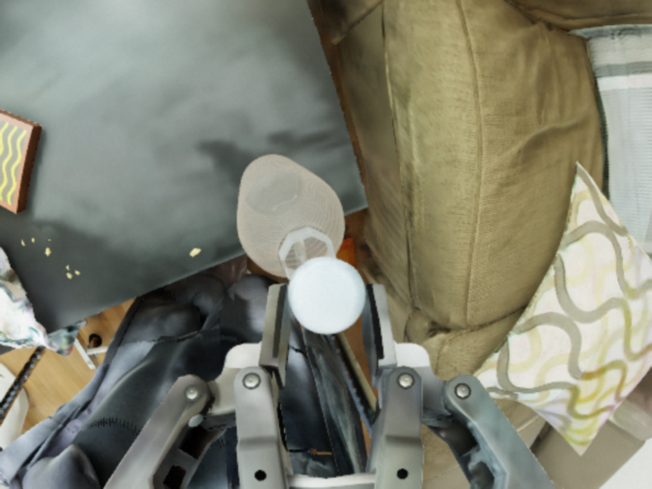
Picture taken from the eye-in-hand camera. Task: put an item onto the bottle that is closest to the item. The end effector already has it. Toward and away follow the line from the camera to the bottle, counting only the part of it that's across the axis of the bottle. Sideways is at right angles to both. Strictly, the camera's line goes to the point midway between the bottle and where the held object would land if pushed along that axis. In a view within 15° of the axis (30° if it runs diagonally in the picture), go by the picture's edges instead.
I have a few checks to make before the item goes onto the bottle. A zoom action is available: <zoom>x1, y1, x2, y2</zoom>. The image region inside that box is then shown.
<zoom>220, 200, 370, 350</zoom>
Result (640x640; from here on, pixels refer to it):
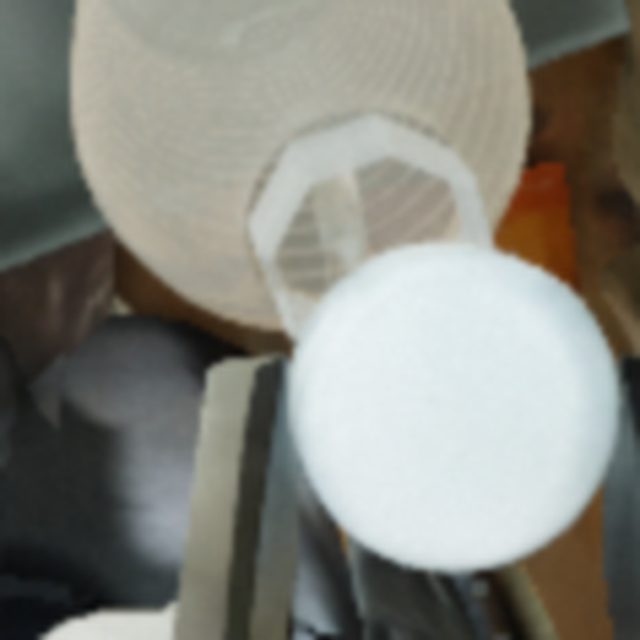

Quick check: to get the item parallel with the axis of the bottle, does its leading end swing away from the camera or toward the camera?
toward

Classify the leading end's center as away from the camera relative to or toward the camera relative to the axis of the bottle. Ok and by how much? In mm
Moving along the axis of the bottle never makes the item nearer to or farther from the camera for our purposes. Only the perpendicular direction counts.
away, 11.8 mm

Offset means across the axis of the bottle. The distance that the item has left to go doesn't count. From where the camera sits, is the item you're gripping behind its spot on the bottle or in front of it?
Behind

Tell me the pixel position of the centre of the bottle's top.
(380, 259)

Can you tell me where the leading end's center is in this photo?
(437, 392)

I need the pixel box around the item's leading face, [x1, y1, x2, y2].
[286, 241, 581, 538]

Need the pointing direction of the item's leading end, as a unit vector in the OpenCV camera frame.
[-0.22, -0.03, 0.97]

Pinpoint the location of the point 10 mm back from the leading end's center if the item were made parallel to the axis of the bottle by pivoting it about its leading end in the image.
(462, 445)

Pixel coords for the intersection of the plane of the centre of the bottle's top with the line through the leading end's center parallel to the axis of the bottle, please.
(418, 352)

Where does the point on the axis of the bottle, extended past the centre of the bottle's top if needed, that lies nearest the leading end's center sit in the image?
(398, 295)
